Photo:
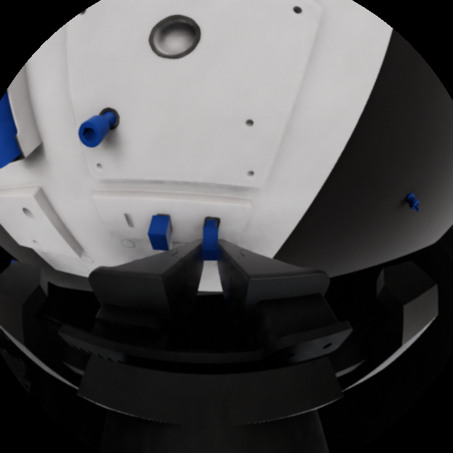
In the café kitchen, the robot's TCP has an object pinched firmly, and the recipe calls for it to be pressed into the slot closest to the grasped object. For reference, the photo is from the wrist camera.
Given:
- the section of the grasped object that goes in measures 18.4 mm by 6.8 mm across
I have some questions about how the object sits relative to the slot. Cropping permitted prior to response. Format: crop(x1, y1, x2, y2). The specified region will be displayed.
crop(150, 200, 250, 300)
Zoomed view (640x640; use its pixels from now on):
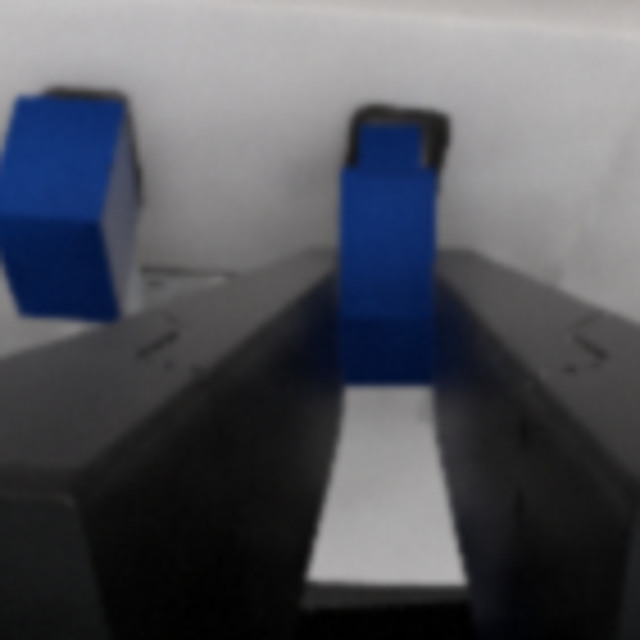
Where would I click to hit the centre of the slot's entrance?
(393, 172)
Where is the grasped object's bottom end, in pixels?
(391, 190)
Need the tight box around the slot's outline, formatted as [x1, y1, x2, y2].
[356, 116, 435, 222]
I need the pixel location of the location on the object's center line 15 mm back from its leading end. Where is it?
(389, 276)
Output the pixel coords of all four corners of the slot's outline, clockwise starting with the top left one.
(368, 116), (435, 121), (416, 222), (356, 218)
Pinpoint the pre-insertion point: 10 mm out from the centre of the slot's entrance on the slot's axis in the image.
(393, 242)
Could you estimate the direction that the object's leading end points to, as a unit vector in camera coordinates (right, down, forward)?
[-0.05, -0.59, 0.81]
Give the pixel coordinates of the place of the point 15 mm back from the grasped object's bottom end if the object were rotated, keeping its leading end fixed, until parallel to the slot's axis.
(390, 301)
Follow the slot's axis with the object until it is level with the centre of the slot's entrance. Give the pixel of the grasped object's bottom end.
(391, 173)
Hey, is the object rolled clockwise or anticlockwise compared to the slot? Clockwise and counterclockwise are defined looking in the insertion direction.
Anticlockwise
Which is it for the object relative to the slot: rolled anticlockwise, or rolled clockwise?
Anticlockwise
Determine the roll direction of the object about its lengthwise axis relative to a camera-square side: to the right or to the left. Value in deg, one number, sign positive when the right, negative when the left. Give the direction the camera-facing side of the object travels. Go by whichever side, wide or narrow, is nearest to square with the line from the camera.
-2
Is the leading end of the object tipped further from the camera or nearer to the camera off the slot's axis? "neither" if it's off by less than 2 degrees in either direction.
Further
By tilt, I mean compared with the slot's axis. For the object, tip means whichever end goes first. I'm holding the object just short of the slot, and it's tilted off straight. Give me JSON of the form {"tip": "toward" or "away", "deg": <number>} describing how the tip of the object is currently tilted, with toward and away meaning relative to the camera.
{"tip": "away", "deg": 16}
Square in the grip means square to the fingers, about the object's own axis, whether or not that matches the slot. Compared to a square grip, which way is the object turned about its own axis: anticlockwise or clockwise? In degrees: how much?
0 degrees
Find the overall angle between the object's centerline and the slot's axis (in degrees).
16
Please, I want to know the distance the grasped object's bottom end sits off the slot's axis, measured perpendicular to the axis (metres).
0.0003
